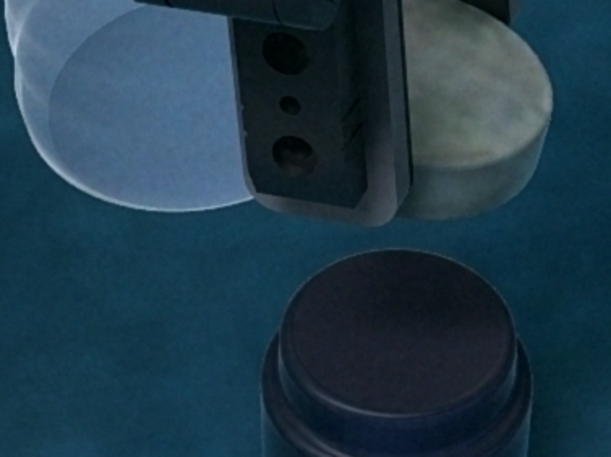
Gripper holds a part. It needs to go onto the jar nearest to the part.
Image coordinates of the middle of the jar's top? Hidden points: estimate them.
[398, 329]

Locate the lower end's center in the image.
[399, 128]

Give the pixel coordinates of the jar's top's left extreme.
[279, 325]

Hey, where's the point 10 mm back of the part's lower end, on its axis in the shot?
[413, 73]

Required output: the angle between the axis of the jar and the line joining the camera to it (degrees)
42 deg

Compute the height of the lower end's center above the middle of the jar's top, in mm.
32.6 mm

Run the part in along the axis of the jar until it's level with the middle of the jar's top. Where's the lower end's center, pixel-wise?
[394, 286]

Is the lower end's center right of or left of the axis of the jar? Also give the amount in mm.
left, 0.8 mm

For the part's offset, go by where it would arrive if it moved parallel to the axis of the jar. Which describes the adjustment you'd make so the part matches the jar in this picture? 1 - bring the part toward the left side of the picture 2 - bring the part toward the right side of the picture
2

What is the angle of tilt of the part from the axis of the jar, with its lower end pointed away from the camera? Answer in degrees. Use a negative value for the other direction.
-6

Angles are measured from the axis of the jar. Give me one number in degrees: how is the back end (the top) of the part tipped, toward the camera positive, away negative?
-6°

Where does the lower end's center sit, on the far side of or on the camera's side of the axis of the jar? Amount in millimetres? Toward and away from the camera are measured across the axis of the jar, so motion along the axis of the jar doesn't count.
far side, 8.5 mm

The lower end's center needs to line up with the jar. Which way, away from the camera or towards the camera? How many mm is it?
towards, 8.5 mm

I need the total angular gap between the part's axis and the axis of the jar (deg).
11 deg
